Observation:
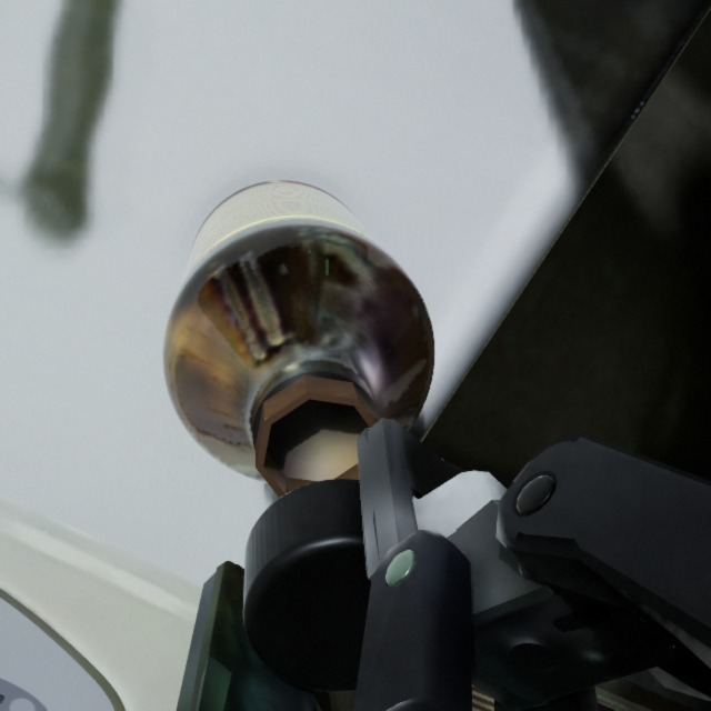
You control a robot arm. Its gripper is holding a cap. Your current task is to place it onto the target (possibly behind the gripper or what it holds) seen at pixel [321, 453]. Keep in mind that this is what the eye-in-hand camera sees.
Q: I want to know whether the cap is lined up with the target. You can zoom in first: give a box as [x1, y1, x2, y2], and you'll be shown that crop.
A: [80, 260, 520, 700]
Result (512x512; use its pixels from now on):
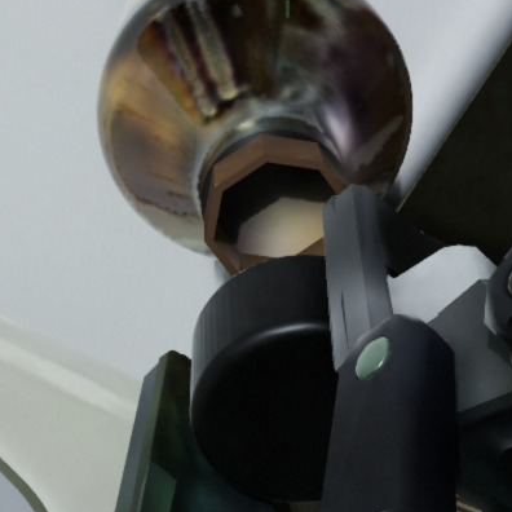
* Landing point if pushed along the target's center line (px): (285, 266)
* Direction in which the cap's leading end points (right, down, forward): [-0.07, -0.42, 0.90]
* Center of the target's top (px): (280, 224)
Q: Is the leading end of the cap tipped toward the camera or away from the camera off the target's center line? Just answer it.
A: Toward
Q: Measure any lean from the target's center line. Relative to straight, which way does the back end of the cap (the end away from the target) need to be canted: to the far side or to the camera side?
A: Camera side
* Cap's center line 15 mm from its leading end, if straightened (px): (314, 406)
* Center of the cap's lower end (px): (301, 344)
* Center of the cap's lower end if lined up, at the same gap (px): (296, 297)
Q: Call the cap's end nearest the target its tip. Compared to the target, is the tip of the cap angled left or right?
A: Right.
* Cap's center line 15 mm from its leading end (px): (307, 419)
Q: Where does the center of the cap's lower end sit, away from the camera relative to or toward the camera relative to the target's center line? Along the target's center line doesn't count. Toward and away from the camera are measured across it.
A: Away
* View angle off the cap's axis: 39°
